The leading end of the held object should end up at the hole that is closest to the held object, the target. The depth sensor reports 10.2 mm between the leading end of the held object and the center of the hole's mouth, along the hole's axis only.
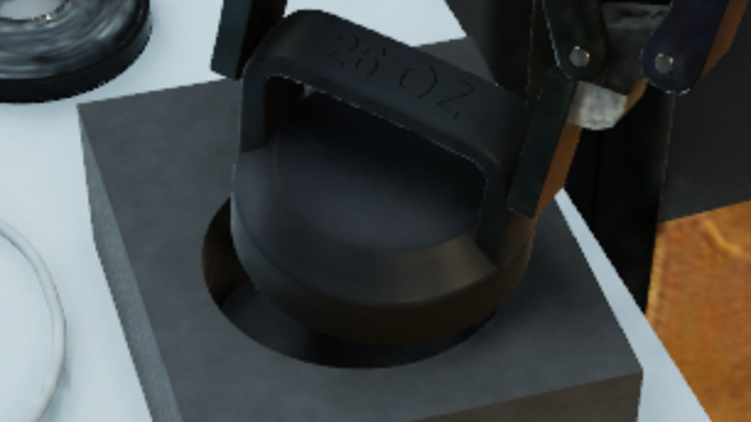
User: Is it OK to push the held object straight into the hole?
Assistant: No. Swing the held object's top 3.1° left and 7.4° away from the camera, pivoting on its bottom. Move the held object 6.0 mm left. Then push it straight in.

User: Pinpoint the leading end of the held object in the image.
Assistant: (382, 225)

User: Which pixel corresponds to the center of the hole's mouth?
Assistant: (358, 255)

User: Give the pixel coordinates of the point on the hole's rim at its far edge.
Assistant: (359, 152)

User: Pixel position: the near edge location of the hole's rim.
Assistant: (357, 369)

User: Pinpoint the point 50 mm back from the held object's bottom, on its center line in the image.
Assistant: (395, 88)

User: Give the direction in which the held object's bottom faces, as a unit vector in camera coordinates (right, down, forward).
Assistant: [-0.12, 0.54, 0.84]

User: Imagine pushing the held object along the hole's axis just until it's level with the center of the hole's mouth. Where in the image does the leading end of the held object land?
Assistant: (382, 255)

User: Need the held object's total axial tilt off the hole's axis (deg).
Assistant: 8.0°
